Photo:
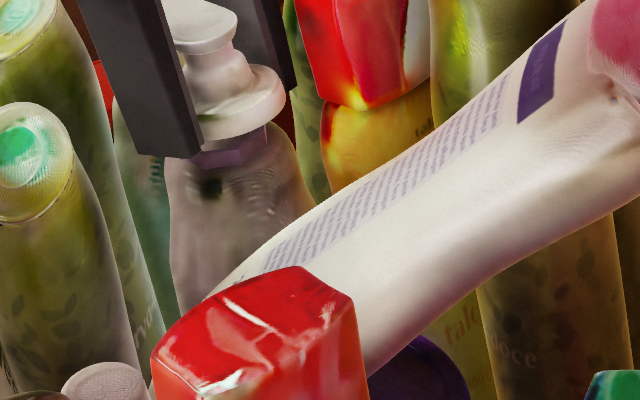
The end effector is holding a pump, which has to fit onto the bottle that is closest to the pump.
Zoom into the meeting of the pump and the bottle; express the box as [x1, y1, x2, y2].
[80, 0, 350, 270]
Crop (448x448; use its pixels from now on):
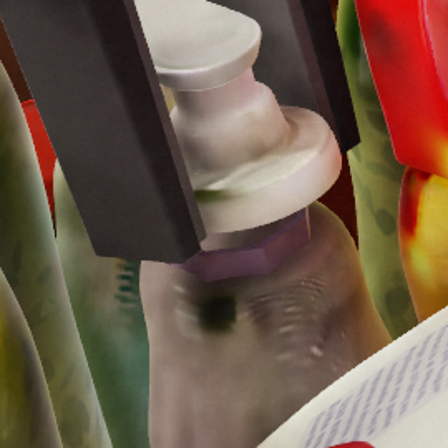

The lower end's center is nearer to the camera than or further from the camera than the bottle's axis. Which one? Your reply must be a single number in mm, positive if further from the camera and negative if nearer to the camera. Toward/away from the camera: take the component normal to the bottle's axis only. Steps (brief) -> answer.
Lower end at [251, 187], bottle at [231, 211]
Gap along the axis ≈ 6.6 mm
Pushed straight on, it lands at [258, 220]
Its miss has a component of 14.1 px nearer to the camera
Scale that way ≈ 3.24 px/mm
Offset = 14.1 / 3.24 = 4.4 mm
So: -4.4

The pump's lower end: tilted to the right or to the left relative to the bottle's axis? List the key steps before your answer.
Lower end at [251, 187]
20 mm back along its center line: [218, 80]
If it were straight, that would be at [231, 83]
The difference has a component of 12.2 px to the left
At about 6.22 px/mm, that's 12.2 / 6.22 = 2.0 mm
Its rear end leans asin(2.0 / 20) = 6° that way, so its lower end points to the right
So: Right

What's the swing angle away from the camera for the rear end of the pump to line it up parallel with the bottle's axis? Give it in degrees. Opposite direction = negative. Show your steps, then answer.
If it were straight, the pump would be seen about 58° from end-on
It's seen about 64° from end-on
Its rear end leans 64 - 58 = 6° further from the camera, so its lower end points nearer to the camera
So: -6
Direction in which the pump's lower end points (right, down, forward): [0.24, 0.84, 0.49]
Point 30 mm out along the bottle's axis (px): [200, 57]
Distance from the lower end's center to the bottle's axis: 6.0 mm
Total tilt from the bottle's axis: 8°
